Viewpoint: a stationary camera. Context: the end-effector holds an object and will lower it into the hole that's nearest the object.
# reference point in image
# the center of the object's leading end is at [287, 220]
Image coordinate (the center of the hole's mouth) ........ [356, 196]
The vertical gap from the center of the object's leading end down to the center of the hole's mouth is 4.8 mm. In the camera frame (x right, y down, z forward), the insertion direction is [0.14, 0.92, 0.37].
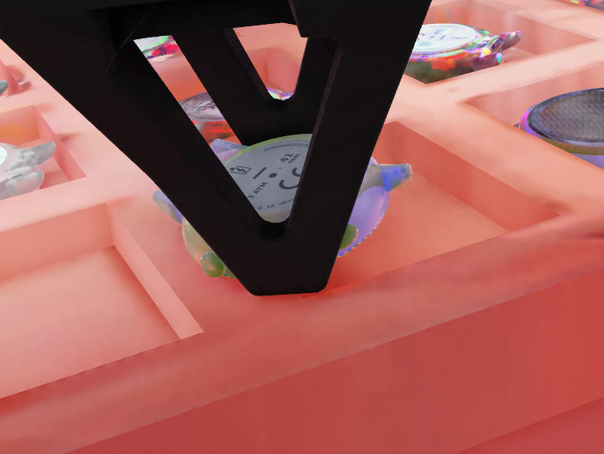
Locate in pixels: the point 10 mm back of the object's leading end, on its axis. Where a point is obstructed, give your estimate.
[275, 179]
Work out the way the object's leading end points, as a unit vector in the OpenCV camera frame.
[0.28, 0.85, 0.45]
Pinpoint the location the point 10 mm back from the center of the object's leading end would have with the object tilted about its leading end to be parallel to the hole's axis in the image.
[282, 176]
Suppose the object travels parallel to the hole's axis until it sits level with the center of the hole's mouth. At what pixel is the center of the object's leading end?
[290, 241]
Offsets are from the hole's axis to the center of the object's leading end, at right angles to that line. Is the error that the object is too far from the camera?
No
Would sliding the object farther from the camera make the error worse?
No
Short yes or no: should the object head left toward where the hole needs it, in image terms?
No
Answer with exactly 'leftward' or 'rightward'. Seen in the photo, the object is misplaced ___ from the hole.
leftward
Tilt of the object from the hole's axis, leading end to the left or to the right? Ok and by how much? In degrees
right, 8°
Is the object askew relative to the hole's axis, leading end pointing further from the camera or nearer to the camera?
further
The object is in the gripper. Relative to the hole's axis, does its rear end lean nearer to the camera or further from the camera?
nearer
